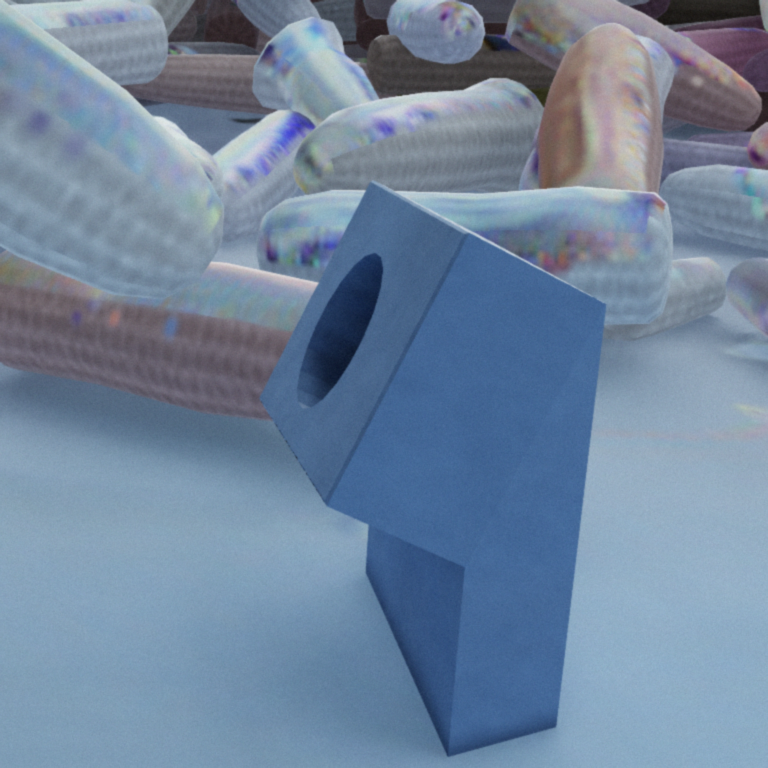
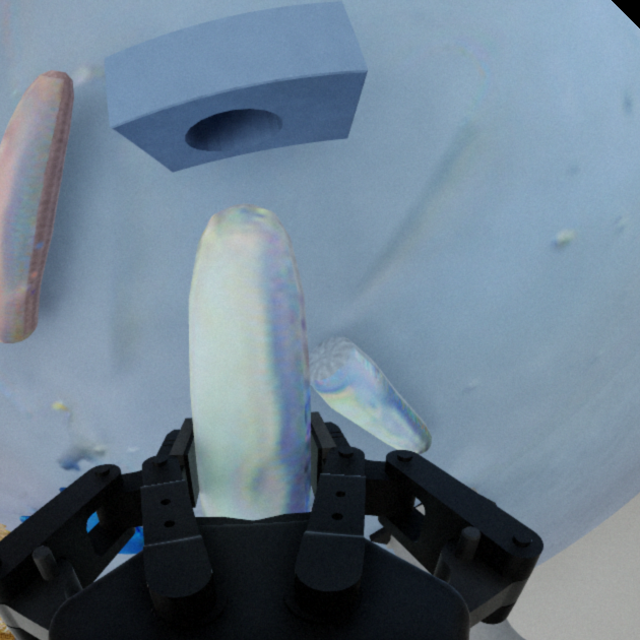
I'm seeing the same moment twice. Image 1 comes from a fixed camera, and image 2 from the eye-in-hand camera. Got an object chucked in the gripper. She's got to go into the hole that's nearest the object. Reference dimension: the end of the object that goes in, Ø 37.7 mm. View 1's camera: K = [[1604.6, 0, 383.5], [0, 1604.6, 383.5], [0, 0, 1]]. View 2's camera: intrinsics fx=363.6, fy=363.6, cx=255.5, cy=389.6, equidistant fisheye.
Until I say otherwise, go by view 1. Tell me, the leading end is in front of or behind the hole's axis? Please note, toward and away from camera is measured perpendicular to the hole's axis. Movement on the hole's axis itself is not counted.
behind
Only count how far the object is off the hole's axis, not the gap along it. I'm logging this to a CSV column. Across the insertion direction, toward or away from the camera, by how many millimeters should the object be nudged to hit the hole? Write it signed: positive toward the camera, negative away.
2.0
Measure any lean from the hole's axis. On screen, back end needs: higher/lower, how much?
Lower, 8°
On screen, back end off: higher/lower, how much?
Higher, 8°
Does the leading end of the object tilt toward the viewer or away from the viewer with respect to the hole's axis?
toward
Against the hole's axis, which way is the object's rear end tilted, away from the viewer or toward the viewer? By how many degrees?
away, 6°
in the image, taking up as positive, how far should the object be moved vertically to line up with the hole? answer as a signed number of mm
-1.0 mm
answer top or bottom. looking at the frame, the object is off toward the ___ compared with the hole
top
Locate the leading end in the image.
(207, 262)
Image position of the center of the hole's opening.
(338, 330)
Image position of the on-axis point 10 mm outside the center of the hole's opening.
(300, 311)
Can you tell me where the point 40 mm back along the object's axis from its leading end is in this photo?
(53, 160)
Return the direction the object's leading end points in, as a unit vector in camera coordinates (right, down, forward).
[0.81, 0.54, 0.22]
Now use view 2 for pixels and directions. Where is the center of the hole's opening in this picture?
(234, 132)
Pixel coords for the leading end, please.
(243, 208)
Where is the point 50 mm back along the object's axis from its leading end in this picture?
(249, 337)
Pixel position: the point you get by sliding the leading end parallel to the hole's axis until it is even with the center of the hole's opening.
(228, 132)
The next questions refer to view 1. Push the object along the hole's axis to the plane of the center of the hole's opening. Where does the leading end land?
(338, 325)
